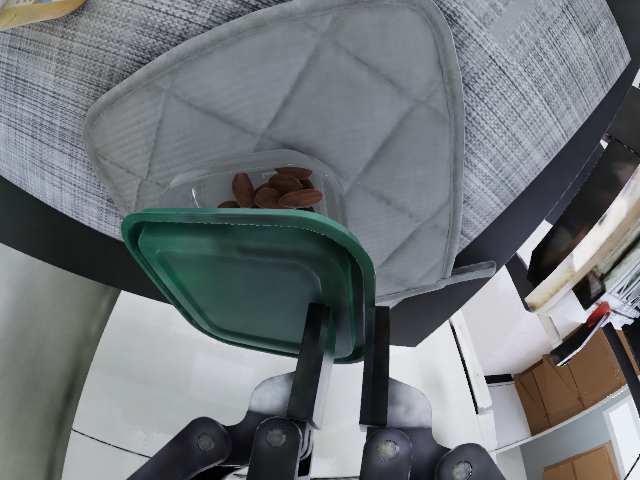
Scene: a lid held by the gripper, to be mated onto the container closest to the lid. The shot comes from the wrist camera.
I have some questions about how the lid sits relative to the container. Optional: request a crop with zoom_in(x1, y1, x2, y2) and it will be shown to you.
zoom_in(90, 70, 450, 430)
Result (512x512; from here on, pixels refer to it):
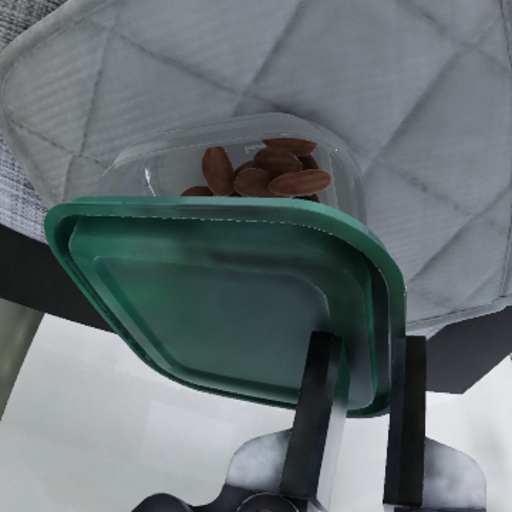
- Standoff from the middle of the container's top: 31.1 mm
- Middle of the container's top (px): (240, 260)
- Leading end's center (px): (232, 319)
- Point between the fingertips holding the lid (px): (371, 352)
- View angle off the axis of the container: 45°
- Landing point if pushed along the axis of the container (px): (244, 242)

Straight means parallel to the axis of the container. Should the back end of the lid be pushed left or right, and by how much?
Right, 12°

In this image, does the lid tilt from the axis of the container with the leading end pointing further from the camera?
No

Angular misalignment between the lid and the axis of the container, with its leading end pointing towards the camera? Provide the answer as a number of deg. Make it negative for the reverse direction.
+8
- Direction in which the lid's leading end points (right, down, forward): [0.20, -0.71, 0.68]

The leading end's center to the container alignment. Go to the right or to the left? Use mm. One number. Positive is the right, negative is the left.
-0.4

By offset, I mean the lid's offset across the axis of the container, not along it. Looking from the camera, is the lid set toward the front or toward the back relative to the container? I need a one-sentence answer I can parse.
It is set toward the front.

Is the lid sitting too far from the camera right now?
No
